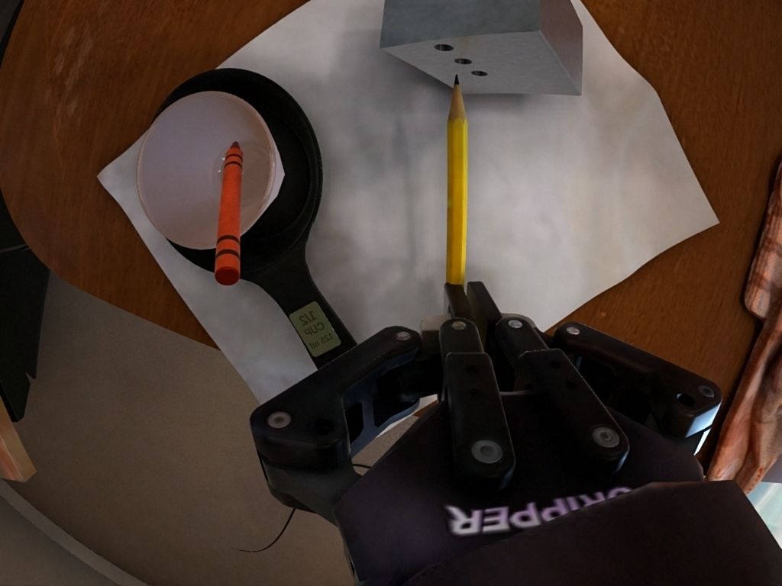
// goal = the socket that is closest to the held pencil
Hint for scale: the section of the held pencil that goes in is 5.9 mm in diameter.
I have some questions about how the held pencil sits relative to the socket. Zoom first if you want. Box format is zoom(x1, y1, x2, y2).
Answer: zoom(380, 10, 520, 150)
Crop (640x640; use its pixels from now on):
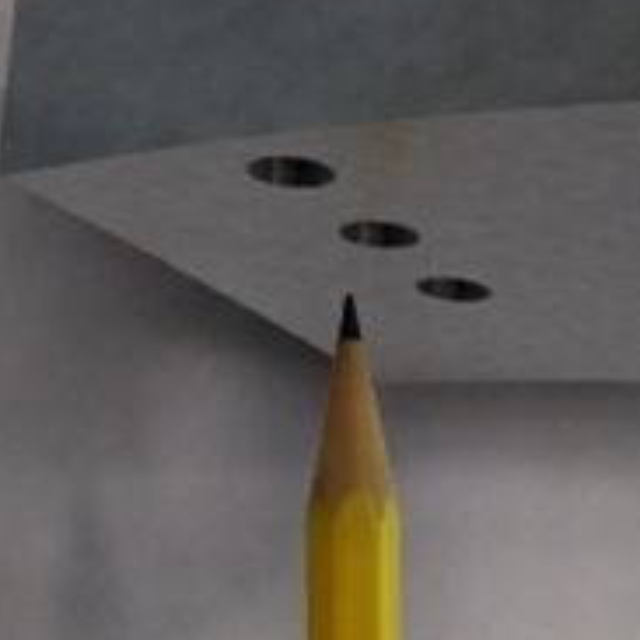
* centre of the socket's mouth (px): [379, 234]
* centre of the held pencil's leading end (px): [348, 292]
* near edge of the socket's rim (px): [380, 221]
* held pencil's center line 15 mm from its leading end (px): [351, 464]
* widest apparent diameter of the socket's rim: 83 px
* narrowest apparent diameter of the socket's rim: 27 px
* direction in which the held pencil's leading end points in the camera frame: [-0.02, -0.94, -0.35]
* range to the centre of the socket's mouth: 15.8 cm
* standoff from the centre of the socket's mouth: 4.6 mm
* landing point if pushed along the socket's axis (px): [352, 243]
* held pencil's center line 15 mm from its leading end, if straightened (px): [335, 459]
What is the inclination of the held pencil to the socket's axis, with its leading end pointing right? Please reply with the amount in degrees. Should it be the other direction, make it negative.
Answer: -5
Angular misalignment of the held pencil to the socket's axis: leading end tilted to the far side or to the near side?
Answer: near side
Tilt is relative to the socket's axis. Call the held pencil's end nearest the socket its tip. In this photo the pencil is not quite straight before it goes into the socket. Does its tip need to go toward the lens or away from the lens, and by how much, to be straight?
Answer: Away from the lens, 7°
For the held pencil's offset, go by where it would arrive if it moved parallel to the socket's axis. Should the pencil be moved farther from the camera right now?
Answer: No
